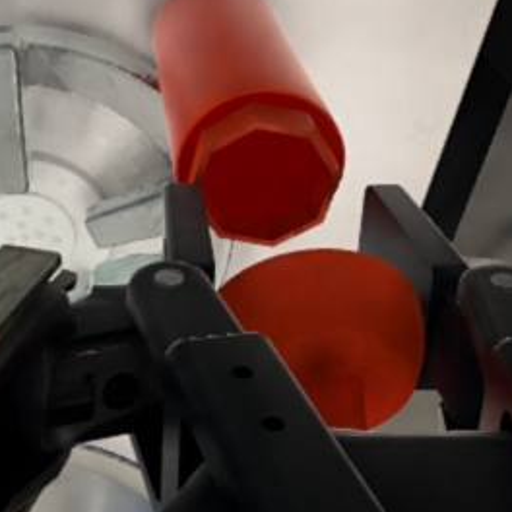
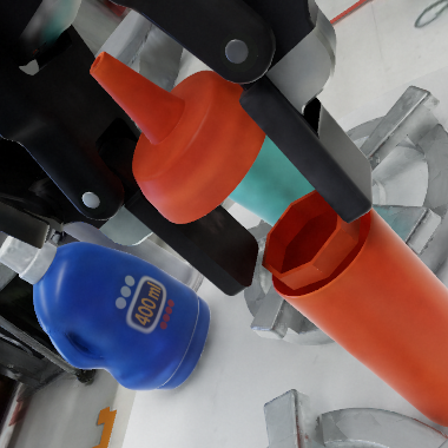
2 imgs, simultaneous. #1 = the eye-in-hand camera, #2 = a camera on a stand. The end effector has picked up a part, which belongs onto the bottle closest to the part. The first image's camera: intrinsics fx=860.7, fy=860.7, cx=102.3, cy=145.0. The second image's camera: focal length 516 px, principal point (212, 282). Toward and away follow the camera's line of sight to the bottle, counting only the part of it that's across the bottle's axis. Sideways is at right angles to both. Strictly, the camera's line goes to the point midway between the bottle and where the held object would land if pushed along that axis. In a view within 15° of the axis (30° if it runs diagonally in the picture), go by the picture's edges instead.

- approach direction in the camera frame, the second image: [0.74, 0.49, 0.46]
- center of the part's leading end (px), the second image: (212, 157)
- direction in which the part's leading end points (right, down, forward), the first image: [0.01, -0.61, 0.79]
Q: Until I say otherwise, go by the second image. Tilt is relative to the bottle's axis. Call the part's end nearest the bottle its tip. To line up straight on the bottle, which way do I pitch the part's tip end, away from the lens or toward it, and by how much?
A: Toward the lens, 7°
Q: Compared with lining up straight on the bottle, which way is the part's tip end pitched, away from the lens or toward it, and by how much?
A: Away from the lens, 7°
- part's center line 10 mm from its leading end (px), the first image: (318, 375)
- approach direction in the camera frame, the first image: [0.04, -0.50, 0.86]
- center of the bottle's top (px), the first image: (264, 187)
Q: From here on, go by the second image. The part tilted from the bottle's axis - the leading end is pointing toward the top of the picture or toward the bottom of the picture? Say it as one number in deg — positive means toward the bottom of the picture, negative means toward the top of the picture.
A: -2
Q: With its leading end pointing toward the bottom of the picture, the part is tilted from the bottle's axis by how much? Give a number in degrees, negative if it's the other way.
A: -2
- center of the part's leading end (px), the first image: (307, 324)
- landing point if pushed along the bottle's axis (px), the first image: (277, 205)
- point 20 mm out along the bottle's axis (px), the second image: (248, 189)
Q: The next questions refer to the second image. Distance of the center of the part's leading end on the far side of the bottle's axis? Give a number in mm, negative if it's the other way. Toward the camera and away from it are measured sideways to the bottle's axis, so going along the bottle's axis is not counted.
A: -5.2
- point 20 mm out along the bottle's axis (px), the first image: (278, 249)
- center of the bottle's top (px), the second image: (300, 231)
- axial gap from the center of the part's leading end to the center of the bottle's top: 34.6 mm
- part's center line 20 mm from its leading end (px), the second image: (143, 105)
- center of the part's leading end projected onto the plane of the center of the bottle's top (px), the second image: (310, 236)
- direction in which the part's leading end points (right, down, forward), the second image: [0.73, 0.40, 0.56]
